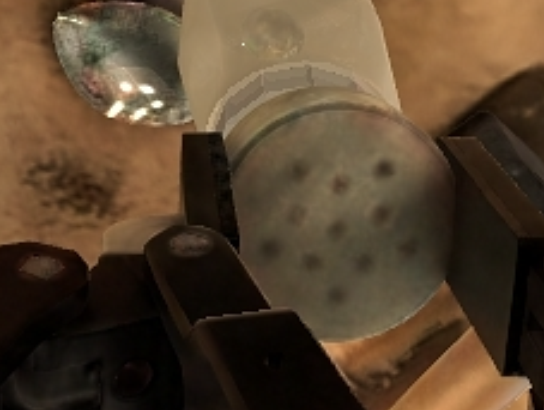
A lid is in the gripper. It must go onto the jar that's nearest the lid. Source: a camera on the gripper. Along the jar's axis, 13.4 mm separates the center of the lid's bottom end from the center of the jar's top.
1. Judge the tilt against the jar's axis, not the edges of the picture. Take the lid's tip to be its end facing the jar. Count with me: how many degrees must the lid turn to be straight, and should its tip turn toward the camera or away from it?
15 degrees, toward the camera.
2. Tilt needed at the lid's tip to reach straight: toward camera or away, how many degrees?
Toward, 15°
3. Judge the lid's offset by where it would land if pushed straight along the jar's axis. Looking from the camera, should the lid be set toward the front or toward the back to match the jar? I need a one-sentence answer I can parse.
It should be set toward the back.
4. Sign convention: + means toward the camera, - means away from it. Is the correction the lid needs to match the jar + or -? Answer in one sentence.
The correction is -.
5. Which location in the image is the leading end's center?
(320, 195)
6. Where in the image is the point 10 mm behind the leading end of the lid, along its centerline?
(331, 213)
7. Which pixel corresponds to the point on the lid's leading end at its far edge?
(341, 304)
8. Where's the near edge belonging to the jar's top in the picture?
(290, 86)
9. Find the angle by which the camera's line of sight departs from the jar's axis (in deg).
33
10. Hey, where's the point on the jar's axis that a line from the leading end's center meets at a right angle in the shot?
(310, 208)
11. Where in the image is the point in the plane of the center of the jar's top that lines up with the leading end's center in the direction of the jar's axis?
(313, 154)
